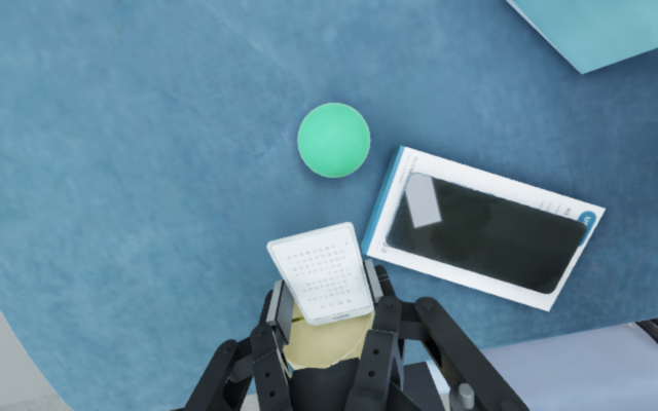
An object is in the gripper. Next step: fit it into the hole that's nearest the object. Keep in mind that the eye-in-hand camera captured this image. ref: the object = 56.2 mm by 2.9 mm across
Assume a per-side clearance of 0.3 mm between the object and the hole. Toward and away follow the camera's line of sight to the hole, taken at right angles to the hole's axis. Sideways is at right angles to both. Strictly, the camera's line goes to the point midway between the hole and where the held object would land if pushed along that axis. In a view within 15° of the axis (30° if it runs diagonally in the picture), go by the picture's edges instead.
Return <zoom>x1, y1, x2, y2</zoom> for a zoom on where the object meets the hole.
<zoom>260, 200, 460, 400</zoom>
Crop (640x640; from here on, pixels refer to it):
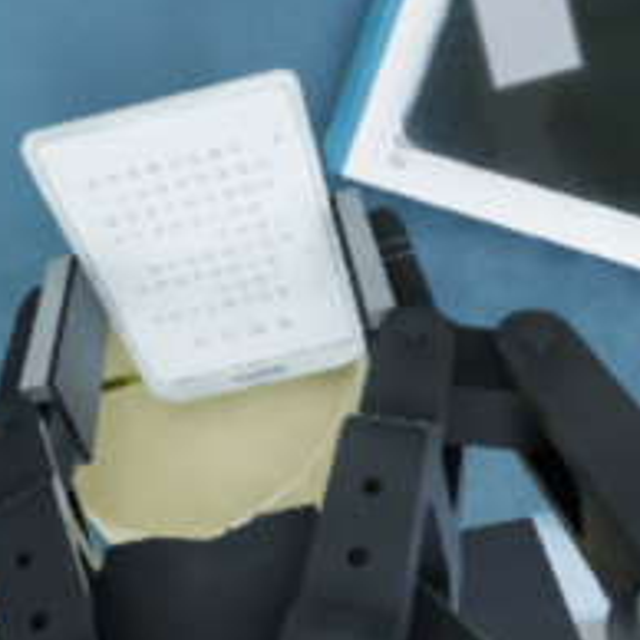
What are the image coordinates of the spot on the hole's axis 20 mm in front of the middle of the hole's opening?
(171, 317)
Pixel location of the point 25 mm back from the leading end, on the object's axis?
(239, 321)
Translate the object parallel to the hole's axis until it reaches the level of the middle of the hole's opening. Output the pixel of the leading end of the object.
(265, 385)
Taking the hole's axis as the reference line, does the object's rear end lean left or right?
Right
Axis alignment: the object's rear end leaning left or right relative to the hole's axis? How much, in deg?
3 deg right
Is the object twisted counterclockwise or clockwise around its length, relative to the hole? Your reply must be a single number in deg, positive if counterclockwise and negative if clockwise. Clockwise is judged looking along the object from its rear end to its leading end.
+1
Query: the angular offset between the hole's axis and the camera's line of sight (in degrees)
39
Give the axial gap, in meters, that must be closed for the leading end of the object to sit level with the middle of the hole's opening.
0.0023 m
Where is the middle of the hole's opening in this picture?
(196, 362)
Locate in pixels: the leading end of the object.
(262, 380)
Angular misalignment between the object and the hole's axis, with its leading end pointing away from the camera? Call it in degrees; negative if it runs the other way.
+3
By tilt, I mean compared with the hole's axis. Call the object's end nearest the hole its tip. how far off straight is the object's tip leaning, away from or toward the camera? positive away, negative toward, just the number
+3°
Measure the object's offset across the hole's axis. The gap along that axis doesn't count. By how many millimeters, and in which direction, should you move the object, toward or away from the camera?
17.6 mm away from the camera
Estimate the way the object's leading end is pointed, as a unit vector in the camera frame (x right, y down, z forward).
[0.25, 0.81, 0.54]
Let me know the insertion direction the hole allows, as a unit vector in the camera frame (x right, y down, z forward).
[0.31, 0.80, 0.51]
